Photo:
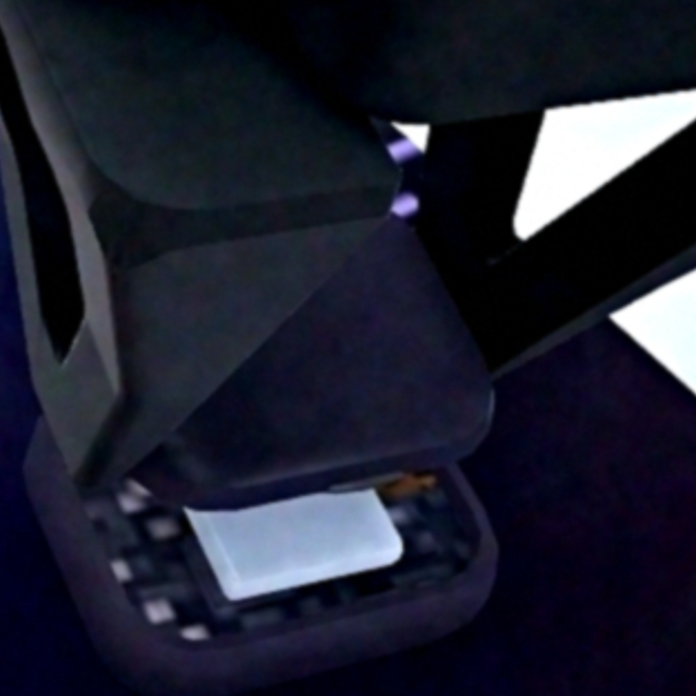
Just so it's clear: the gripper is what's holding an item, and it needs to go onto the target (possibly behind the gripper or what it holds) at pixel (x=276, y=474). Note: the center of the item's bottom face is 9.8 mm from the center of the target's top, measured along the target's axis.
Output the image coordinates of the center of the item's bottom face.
(272, 347)

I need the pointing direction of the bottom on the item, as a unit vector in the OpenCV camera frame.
[-0.26, 0.63, 0.73]

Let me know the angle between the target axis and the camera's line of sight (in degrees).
41.7 deg

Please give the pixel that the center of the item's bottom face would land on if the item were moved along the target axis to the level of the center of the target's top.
(252, 410)

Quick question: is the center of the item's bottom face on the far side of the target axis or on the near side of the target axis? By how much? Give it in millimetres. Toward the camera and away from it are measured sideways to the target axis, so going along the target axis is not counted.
far side, 7.6 mm

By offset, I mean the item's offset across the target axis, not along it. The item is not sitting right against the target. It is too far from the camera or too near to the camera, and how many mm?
Too far from the camera, by 7.6 mm.

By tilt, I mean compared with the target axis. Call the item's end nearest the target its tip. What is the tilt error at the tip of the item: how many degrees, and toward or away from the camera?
4.8° away from the camera

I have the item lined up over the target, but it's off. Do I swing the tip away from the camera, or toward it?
Toward the camera.

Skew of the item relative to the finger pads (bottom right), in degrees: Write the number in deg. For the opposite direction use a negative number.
-0.2

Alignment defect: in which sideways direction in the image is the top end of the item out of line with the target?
Right

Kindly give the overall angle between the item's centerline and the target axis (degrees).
6.5 deg
